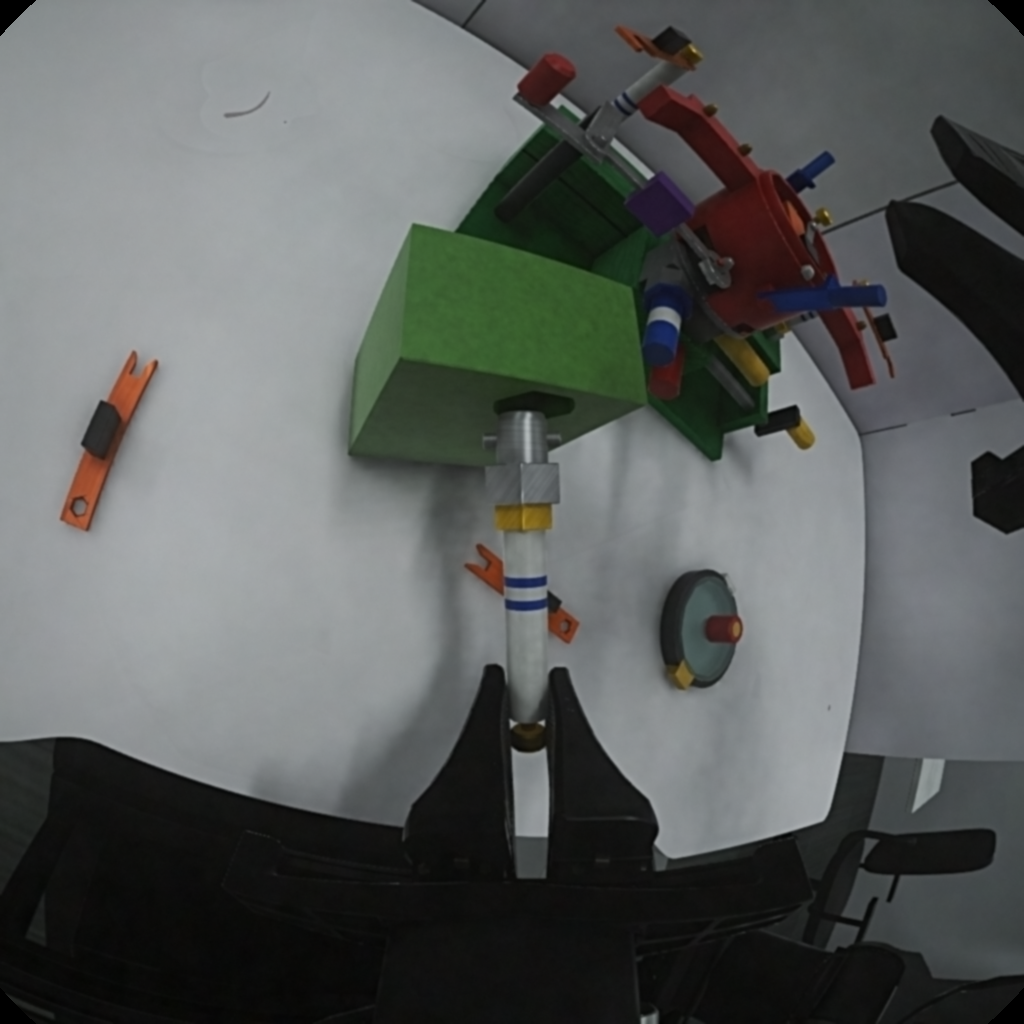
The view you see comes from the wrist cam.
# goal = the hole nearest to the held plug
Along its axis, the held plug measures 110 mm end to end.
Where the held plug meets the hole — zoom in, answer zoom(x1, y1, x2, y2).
zoom(300, 290, 770, 760)
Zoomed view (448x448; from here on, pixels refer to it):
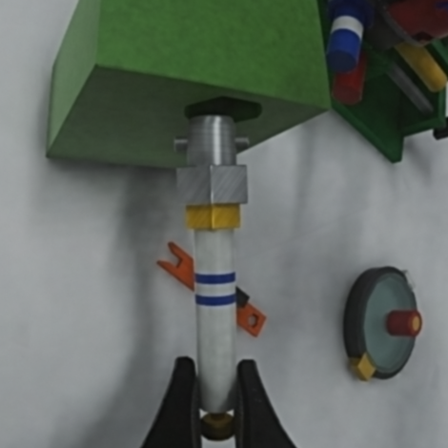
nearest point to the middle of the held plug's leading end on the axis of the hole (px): (223, 120)
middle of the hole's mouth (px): (223, 111)

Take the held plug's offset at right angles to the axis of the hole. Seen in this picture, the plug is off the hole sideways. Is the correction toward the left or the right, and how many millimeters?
Toward the right, 4.1 mm

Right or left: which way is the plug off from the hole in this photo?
It's off to the left.
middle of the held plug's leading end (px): (210, 118)
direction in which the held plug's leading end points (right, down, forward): [-0.03, -1.00, -0.02]
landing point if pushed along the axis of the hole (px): (210, 110)
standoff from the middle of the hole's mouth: 3.0 mm

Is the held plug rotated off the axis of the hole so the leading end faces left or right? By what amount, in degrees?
0 degrees

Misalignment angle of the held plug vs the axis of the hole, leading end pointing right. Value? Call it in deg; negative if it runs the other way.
0

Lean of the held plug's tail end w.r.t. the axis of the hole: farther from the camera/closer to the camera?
farther

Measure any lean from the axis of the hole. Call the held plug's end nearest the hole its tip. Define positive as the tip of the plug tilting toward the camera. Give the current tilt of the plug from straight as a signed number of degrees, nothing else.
10
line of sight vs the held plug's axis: 80 degrees
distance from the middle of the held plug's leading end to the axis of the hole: 4.5 mm
